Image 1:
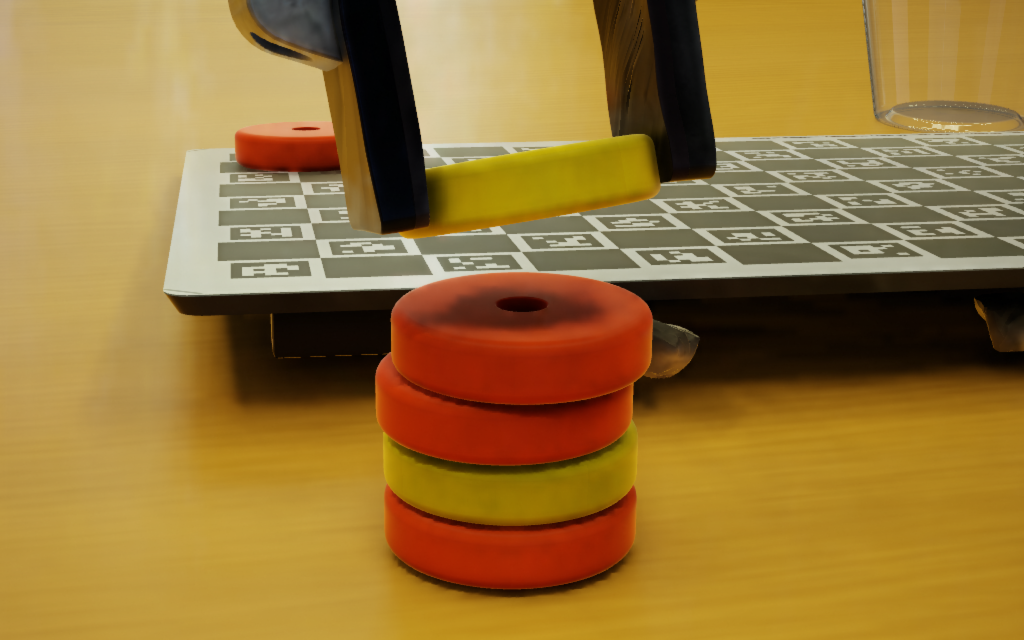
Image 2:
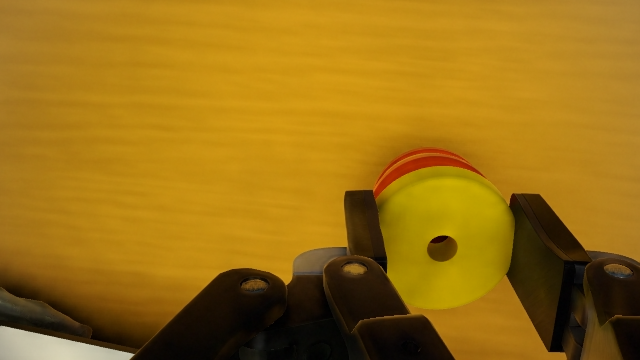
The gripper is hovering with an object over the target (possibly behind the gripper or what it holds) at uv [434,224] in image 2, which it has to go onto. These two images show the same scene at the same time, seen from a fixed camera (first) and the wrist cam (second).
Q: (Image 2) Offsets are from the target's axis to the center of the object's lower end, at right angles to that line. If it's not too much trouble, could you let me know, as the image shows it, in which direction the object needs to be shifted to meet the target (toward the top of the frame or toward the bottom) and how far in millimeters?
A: Toward the bottom of the frame, 1.4 mm
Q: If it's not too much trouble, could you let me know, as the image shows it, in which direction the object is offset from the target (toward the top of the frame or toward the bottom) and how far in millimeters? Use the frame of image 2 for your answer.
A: Toward the top of the frame, 1.4 mm
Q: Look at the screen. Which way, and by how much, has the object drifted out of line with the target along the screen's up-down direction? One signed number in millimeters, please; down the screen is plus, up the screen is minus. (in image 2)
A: -1.4 mm
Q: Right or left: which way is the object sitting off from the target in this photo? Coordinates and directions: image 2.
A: left
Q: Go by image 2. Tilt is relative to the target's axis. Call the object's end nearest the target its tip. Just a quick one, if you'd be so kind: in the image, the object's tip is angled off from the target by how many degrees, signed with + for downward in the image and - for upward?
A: -15°
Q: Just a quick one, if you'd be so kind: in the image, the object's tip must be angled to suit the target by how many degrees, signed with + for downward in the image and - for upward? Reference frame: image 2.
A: +15°
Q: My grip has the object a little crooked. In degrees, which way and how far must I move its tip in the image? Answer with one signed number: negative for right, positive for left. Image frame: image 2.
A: -5°
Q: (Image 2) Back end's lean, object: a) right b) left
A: a
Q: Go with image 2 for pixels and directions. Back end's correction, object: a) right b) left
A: b
